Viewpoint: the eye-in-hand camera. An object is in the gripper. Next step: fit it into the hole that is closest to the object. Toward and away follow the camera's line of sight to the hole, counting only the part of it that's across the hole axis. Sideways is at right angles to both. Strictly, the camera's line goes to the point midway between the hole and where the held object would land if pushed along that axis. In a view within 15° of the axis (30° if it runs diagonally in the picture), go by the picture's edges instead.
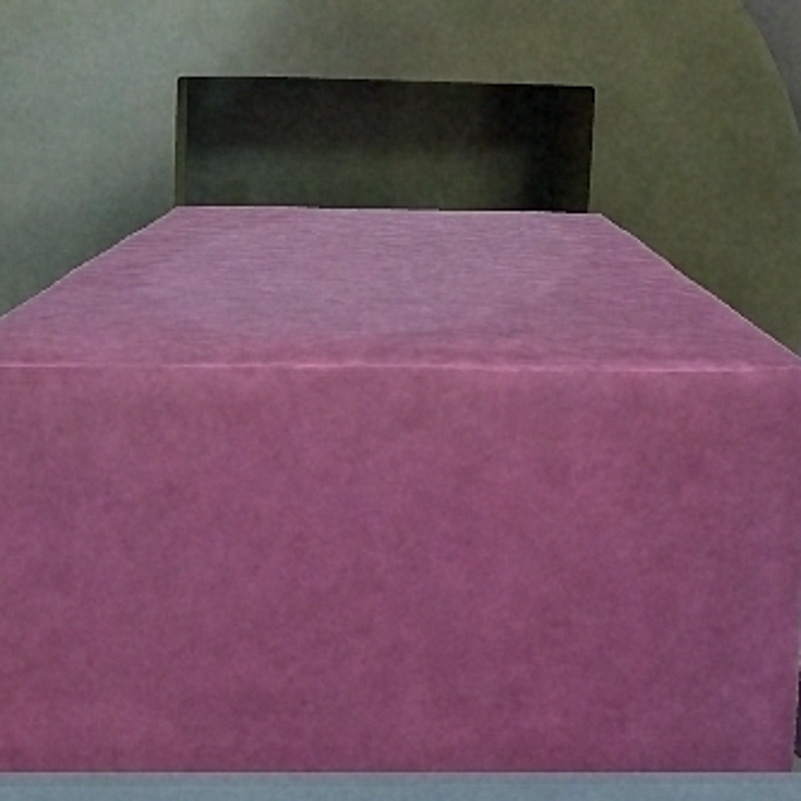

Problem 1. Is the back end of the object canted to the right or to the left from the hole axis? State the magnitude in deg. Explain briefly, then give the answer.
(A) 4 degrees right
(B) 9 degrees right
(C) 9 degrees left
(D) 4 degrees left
Leading end at (383, 417)
50 mm back along its center line: (368, 701)
If it were straight, that would be at (475, 700)
The difference has a component of 100.5 px to the left
At about 13.47 px/mm, that's 100.5 / 13.47 = 7.5 mm
Its back end leans asin(7.5 / 50) = 9° that way, so its leading end points to the right
Final answer: C

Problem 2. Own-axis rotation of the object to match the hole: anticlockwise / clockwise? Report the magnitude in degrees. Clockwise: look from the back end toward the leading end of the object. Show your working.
Across its leading end, its midline runs from (170, 415) to (592, 420)
Matched to the hole, that would run from (170, 413) to (592, 421)
So it's rolled about 0°
Final answer: 0 degrees

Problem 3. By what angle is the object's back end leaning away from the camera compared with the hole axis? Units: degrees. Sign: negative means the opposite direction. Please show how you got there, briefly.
Leading end at (383, 417)
50 mm back along its center line: (368, 701)
If it were straight, that would be at (475, 700)
The difference has a component of 42.5 px nearer to the camera
At about 11.72 px/mm, that's 42.5 / 11.72 = 3.6 mm
Its back end leans asin(3.6 / 50) = 4° that way, so its leading end points further from the camera
Final answer: -4

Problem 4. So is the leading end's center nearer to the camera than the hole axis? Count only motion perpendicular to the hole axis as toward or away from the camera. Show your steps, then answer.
Leading end at (383, 417), hole at (388, 290)
Gap along the axis ≈ 7.2 mm
Pushed straight in, it lands at (376, 396)
Its miss has a component of 91.9 px further from the camera
Scale that way ≈ 6.5 px/mm
Offset = 91.9 / 6.5 = 14.1 mm
Final answer: No

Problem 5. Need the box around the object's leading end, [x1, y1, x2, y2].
[168, 203, 600, 622]

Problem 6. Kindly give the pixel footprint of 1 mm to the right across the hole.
6.8

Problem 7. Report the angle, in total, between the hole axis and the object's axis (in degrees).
10
